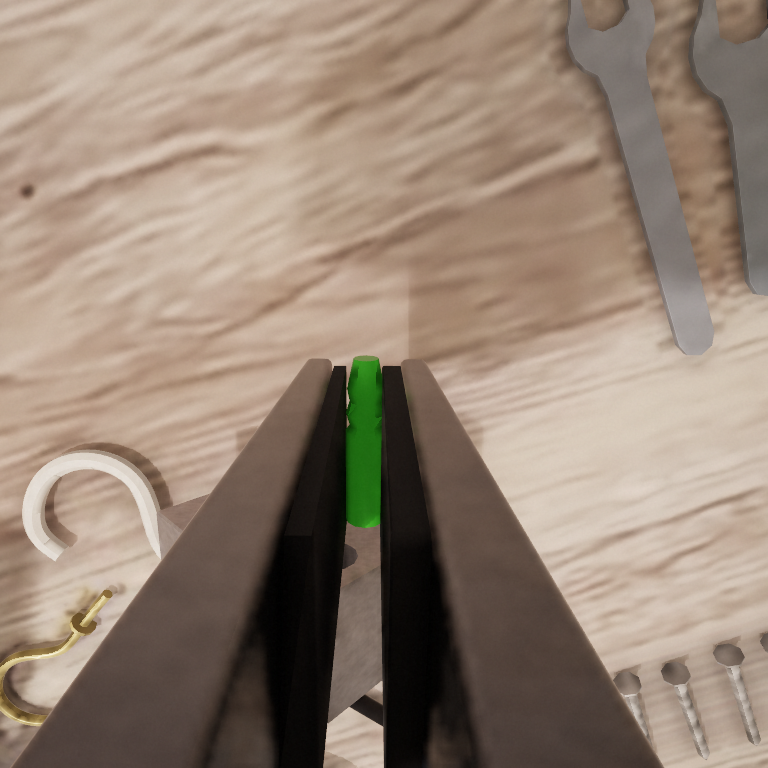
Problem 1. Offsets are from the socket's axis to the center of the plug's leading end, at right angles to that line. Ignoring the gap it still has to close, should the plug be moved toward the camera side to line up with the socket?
No
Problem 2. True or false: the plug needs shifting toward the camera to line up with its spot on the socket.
False
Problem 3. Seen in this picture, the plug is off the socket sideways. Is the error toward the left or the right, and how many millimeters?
Toward the right, 5.7 mm
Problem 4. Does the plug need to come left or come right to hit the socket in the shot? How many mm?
Left, 5.7 mm
